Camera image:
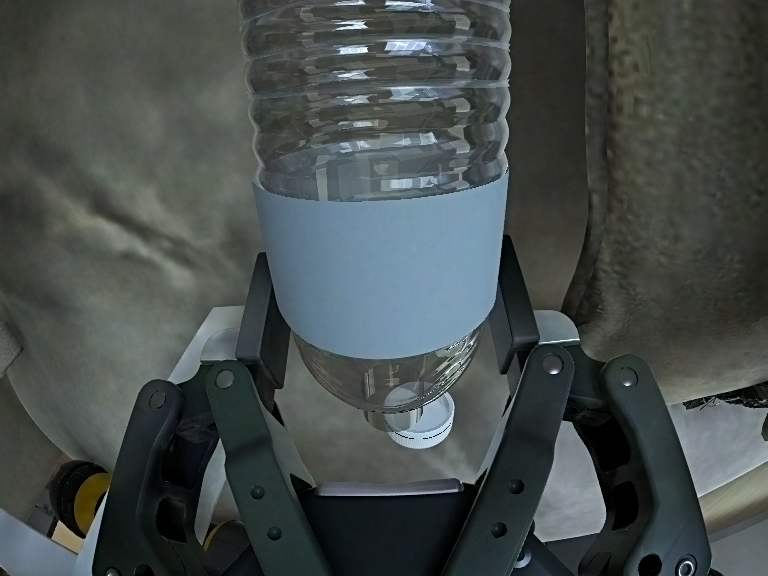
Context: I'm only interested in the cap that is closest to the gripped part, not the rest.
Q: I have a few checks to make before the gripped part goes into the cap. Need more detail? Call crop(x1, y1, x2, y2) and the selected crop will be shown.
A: crop(220, 150, 540, 470)
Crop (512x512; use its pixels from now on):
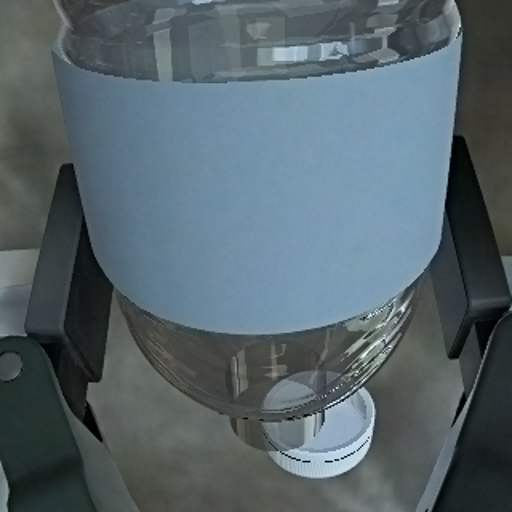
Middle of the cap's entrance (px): [317, 409]
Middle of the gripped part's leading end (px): [277, 414]
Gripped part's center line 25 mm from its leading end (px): [273, 339]
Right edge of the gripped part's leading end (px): [325, 413]
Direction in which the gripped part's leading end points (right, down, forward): [0.05, 0.85, 0.53]
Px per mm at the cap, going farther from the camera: 3.1
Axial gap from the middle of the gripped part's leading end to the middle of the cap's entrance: 0.1 cm
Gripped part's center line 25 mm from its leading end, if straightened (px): [273, 339]
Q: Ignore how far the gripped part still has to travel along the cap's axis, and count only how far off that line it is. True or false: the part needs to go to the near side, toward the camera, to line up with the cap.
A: False
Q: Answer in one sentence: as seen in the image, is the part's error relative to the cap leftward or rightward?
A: Its error is leftward.
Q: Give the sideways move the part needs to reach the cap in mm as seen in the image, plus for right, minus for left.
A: +10 mm
